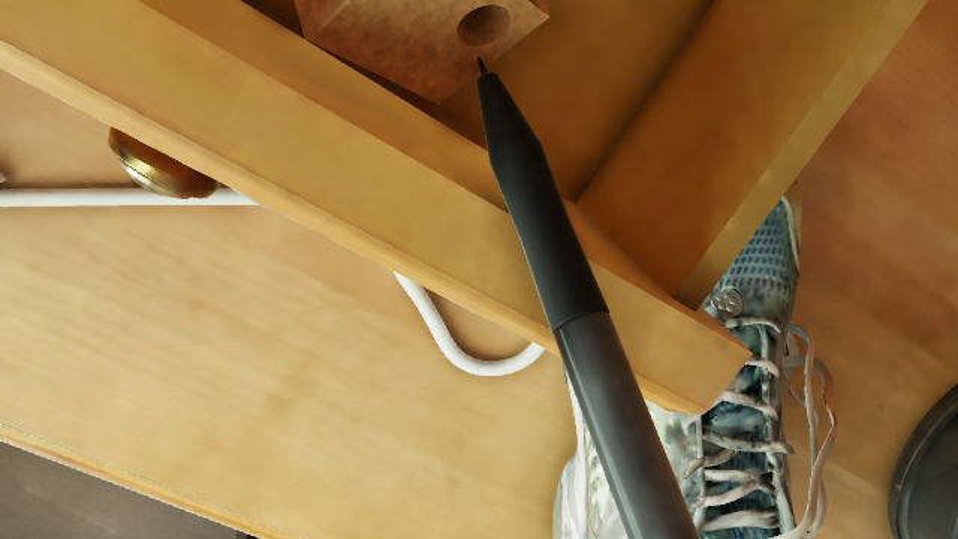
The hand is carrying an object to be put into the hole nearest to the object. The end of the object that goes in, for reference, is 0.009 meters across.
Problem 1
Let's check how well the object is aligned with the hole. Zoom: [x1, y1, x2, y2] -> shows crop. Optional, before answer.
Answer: [340, 0, 610, 270]
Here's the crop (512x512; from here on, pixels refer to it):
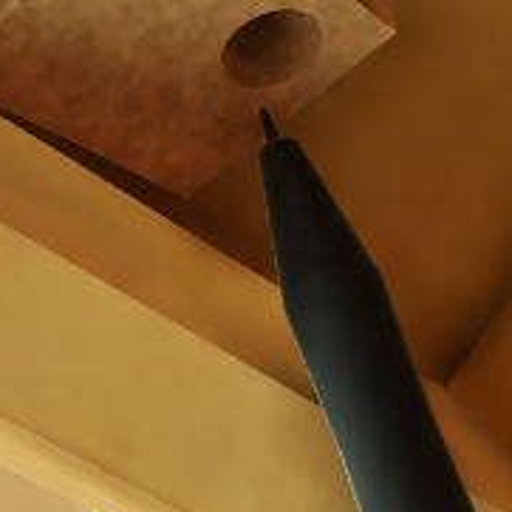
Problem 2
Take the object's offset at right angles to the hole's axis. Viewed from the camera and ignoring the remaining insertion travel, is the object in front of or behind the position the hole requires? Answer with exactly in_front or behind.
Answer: behind
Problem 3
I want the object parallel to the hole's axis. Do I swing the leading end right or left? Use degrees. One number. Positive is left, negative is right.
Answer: 0
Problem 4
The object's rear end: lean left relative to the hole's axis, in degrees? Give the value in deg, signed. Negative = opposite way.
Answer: 0
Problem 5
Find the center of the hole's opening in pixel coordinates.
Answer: (271, 49)
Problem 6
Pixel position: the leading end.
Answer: (261, 108)
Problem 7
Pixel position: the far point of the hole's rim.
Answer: (283, 81)
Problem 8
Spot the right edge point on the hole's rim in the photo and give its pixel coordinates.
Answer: (321, 27)
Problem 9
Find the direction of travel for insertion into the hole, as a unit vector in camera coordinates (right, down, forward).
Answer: [-0.30, -0.87, 0.39]
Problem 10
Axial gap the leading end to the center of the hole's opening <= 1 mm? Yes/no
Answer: No
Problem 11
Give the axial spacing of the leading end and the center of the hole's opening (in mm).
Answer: 4
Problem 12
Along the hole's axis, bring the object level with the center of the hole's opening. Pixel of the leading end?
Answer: (249, 76)
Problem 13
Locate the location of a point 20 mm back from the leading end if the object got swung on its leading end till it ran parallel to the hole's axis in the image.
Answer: (332, 288)
